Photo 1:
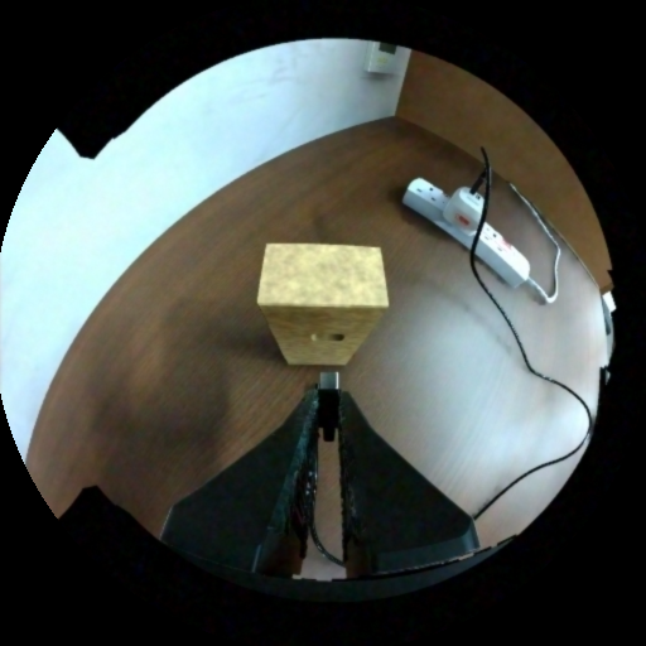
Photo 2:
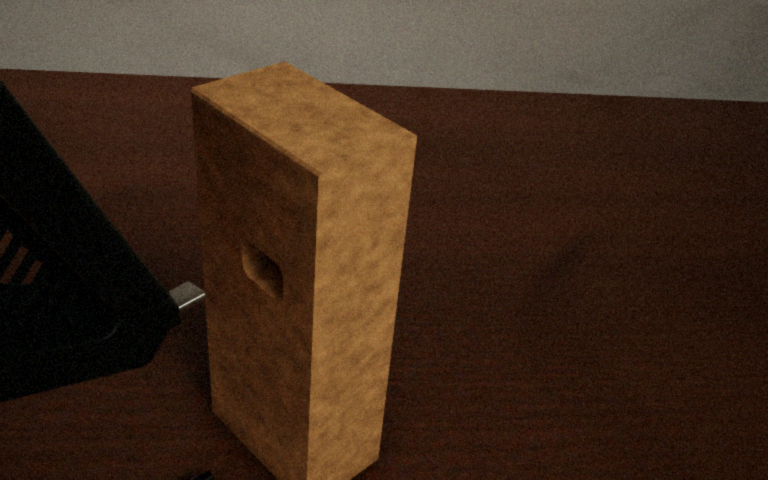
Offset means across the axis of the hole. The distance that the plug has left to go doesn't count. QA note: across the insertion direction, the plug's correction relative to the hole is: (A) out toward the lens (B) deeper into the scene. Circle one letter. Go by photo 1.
B

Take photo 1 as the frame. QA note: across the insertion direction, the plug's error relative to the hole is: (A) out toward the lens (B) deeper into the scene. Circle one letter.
A

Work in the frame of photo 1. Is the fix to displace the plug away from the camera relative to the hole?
Yes

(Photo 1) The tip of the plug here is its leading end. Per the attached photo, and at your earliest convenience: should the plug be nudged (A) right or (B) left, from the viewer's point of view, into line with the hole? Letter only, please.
B

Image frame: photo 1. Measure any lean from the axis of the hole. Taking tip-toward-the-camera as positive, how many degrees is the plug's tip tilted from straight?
5.6 degrees
